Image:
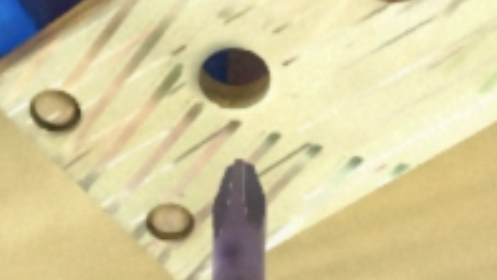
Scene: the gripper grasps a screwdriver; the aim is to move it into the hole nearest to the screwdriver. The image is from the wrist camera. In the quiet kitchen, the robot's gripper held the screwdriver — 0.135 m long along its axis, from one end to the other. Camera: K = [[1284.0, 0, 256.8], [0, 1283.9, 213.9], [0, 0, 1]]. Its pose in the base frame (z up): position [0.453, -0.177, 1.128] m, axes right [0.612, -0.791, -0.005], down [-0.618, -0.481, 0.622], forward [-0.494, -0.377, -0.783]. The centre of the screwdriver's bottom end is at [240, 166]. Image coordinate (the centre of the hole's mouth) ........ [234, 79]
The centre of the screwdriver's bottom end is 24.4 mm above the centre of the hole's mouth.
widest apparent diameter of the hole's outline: 72 px
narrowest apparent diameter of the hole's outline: 60 px
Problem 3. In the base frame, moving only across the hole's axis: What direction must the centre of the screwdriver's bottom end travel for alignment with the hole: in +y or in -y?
+y
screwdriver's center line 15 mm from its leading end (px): [239, 218]
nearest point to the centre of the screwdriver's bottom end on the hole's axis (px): [232, 148]
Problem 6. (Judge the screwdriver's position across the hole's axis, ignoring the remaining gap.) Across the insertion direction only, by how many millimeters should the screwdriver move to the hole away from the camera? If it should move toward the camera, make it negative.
-4.2 mm
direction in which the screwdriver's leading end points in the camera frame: [0.00, -0.67, 0.74]
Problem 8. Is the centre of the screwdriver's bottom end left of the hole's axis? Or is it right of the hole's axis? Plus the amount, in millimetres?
1.7 mm right
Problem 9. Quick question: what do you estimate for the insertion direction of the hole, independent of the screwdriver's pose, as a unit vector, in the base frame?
[0.00, 0.00, -1.00]
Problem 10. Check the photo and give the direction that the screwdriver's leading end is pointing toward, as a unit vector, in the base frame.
[0.05, 0.04, -1.00]
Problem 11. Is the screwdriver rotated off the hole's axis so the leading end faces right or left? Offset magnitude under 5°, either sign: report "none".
none
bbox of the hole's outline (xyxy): [199, 48, 270, 109]
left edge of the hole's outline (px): [198, 78]
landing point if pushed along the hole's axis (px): [242, 96]
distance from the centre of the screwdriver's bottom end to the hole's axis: 4.5 mm
